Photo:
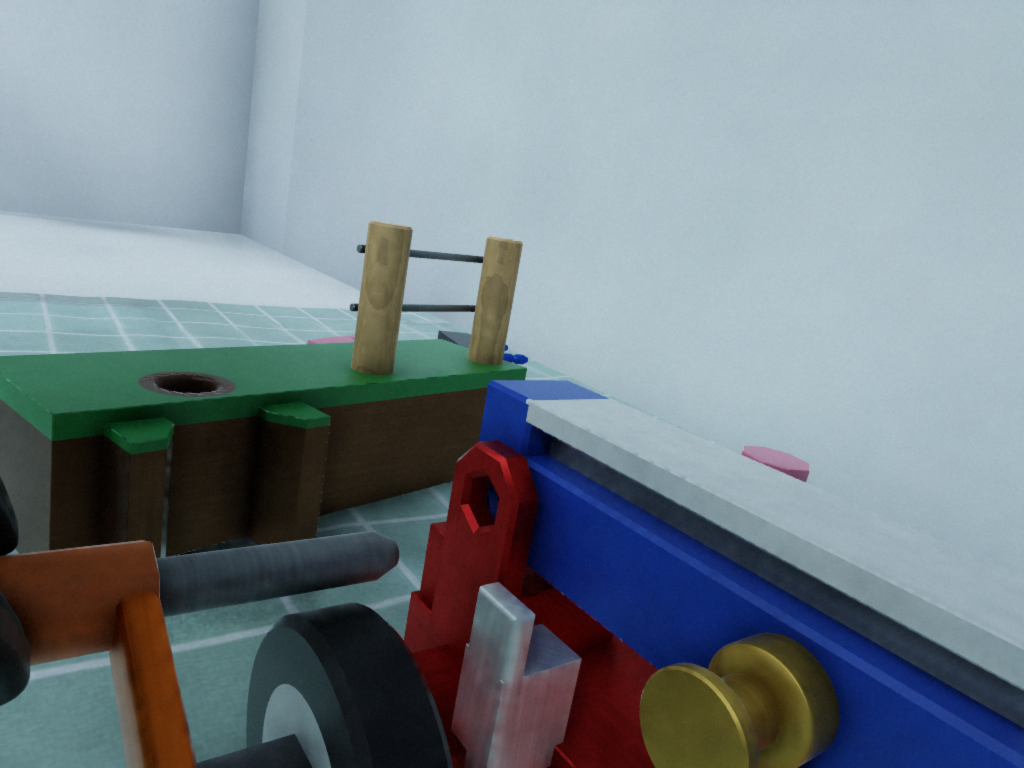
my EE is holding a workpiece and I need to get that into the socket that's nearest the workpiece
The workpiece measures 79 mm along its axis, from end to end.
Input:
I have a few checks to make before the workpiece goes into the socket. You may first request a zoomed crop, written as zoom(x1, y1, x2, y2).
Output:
zoom(170, 270, 570, 670)
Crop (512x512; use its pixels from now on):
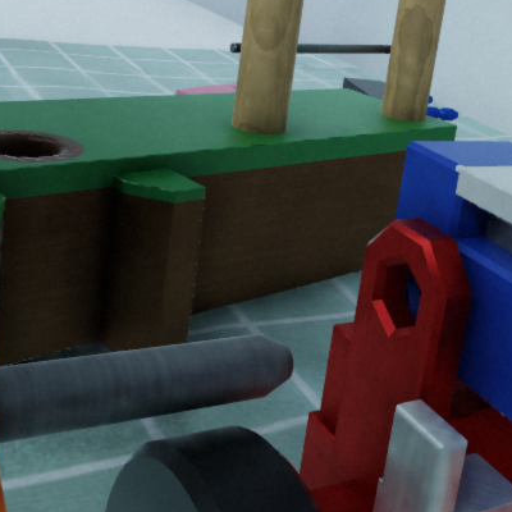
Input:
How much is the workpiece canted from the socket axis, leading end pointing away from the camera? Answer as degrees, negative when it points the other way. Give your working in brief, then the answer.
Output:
If it were straight, the workpiece would be seen about 63° from end-on
It's seen about 62° from end-on
Its rear end leans 63 - 62 = 1° nearer to the camera, so its leading end points further from the camera
So: 1
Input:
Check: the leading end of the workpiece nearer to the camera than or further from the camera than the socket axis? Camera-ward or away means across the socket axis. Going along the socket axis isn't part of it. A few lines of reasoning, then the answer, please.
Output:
Leading end at (286, 361), socket at (395, 296)
Gap along the axis ≈ 13.1 mm
Pushed straight in, it lands at (370, 348)
Its miss has a component of 31.4 px further from the camera
Scale that way ≈ 4.0 px/mm
Offset = 31.4 / 4.0 = 7.8 mm
So: further
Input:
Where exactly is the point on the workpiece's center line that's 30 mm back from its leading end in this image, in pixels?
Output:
(45, 397)
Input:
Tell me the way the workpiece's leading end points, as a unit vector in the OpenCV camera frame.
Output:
[0.78, 0.01, 0.62]
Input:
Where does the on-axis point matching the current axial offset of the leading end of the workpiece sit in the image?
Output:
(309, 306)
